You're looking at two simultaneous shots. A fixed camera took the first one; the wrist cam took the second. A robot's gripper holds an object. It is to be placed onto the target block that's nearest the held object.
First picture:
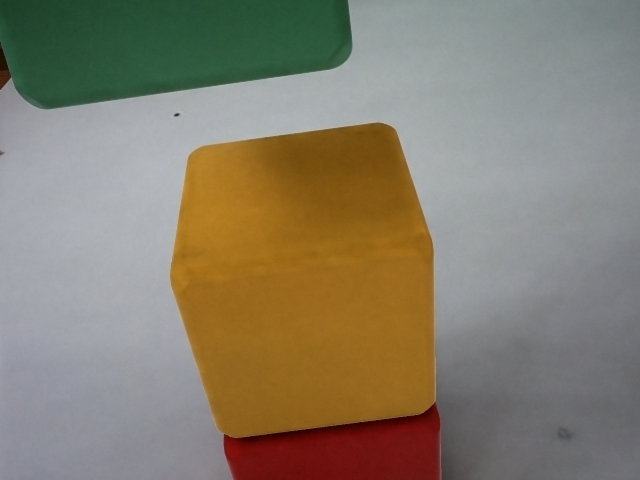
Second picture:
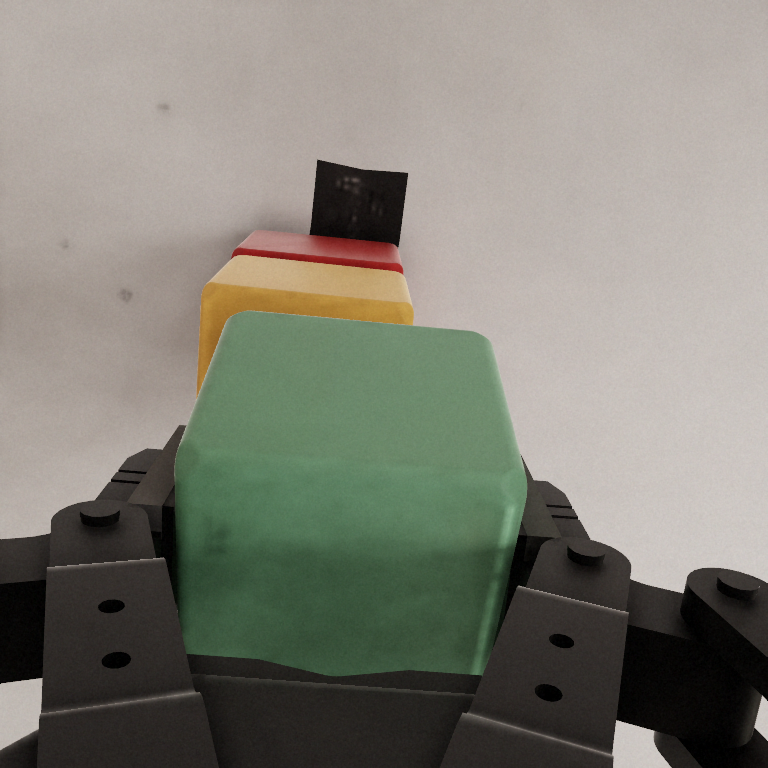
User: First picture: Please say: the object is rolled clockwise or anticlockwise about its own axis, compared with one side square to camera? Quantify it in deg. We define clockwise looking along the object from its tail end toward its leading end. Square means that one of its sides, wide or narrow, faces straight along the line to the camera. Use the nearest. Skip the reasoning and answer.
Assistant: 7° clockwise

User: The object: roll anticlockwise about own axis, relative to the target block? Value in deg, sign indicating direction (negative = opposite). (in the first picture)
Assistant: 1

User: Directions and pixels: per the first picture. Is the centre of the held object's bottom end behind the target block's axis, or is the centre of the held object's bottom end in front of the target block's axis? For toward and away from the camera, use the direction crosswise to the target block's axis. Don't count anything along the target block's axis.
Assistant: In front

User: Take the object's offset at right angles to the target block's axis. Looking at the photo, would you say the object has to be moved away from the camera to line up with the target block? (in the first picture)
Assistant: Yes

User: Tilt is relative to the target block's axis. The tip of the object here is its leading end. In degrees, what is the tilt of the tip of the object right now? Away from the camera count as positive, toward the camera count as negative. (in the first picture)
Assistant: -12°

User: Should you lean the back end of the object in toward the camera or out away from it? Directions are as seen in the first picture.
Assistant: toward

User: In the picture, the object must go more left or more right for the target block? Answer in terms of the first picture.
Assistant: More right

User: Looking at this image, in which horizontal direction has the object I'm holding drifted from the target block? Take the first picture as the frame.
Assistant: To the left.

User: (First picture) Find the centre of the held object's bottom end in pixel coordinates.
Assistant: x=203, y=61

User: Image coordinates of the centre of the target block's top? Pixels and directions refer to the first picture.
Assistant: x=294, y=186

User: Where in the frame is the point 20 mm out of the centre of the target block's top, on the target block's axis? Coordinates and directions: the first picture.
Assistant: x=280, y=95

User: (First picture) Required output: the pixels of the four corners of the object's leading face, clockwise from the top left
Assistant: x=20, y=116, x=98, y=55, x=331, y=22, x=355, y=69

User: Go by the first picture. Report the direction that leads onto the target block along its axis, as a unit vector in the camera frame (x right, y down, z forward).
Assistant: [0.11, 0.79, 0.61]

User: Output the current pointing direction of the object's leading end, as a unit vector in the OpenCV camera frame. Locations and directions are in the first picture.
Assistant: [0.13, 0.90, 0.42]

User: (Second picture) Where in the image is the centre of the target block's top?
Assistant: x=299, y=397

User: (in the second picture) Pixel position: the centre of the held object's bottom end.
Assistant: x=350, y=428

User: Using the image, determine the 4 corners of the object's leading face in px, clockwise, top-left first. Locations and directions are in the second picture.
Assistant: x=229, y=305, x=491, y=328, x=454, y=534, x=226, y=516

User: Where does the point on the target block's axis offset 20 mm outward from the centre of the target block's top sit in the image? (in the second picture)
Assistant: x=292, y=427

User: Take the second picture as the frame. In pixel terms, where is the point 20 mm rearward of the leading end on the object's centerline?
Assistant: x=347, y=490

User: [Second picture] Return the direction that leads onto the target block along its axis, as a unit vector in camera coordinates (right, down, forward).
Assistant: [-0.02, -0.29, 0.96]

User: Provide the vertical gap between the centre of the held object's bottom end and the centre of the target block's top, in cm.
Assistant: 3.04

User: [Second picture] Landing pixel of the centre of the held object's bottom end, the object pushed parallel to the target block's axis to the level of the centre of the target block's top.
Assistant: x=353, y=383

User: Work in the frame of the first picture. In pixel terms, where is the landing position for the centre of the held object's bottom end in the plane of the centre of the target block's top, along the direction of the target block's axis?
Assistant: x=236, y=206

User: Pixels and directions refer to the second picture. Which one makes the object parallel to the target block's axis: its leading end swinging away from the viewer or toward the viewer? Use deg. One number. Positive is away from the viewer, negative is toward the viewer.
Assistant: 12

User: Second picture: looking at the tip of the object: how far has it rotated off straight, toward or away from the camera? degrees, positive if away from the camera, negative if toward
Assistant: -12°
